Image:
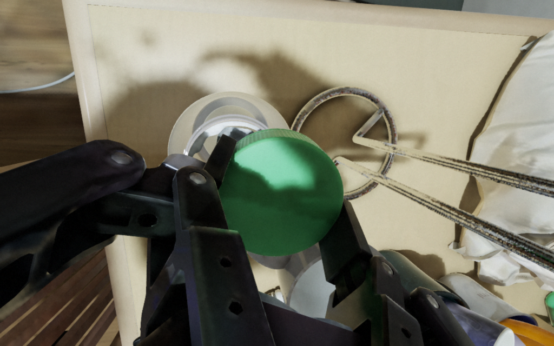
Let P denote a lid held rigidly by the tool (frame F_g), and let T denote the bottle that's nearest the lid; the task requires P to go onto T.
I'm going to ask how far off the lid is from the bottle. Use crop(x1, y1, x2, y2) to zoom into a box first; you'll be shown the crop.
crop(150, 0, 410, 260)
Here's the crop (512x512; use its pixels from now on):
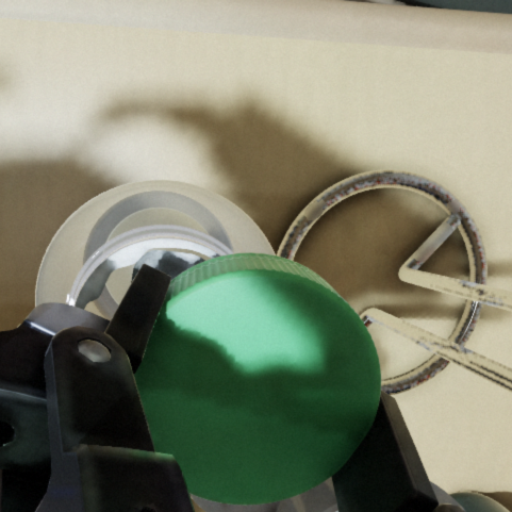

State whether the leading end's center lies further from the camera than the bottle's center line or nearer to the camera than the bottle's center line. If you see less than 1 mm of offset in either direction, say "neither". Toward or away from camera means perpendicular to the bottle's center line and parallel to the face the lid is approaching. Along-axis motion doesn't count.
Further

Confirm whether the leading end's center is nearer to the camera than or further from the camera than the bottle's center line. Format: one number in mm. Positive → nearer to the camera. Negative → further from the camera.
-14

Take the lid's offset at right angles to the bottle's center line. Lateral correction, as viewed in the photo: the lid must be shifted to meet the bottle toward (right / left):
Left

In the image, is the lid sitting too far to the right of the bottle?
Yes

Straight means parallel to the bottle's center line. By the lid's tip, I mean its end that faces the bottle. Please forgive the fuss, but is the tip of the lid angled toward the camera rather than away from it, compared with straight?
Yes

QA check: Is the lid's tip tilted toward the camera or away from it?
The tip is tilted 4° toward the camera.

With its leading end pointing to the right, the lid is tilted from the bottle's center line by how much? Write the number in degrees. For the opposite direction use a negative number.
6
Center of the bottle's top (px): [168, 333]
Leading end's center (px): [247, 366]
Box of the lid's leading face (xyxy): [131, 252, 357, 463]
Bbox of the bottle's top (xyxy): [71, 237, 261, 419]
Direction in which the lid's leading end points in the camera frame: [-0.10, -0.35, 0.93]
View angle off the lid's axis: 24 degrees

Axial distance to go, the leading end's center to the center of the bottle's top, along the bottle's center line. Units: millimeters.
Hard to tell from nearly end-on: roughly 3 to 17 mm. A look from the side would settle it.
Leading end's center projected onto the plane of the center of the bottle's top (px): [243, 358]
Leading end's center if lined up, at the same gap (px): [169, 339]
